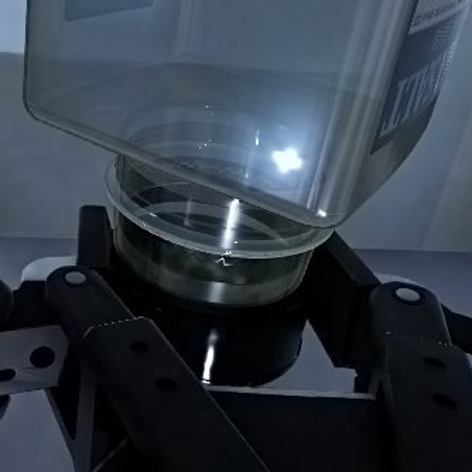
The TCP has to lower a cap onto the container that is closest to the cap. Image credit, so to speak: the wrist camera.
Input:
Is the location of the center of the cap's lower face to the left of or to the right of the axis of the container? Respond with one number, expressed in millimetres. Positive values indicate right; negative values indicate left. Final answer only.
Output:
+0.2
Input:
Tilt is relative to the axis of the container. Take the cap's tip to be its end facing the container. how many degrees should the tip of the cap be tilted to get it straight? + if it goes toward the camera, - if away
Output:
+4.9°
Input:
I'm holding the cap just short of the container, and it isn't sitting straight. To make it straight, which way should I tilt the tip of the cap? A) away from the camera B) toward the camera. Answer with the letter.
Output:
B
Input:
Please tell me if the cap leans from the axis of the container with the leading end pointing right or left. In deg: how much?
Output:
Left, 1.3°
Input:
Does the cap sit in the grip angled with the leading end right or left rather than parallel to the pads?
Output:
Right
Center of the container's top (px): (206, 245)
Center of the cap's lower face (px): (204, 257)
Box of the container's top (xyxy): [112, 198, 304, 308]
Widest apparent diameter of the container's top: 196 px
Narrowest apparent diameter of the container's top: 101 px
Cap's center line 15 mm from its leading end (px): (196, 306)
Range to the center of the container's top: 16.0 cm
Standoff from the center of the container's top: 3.6 mm
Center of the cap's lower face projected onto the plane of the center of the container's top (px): (207, 245)
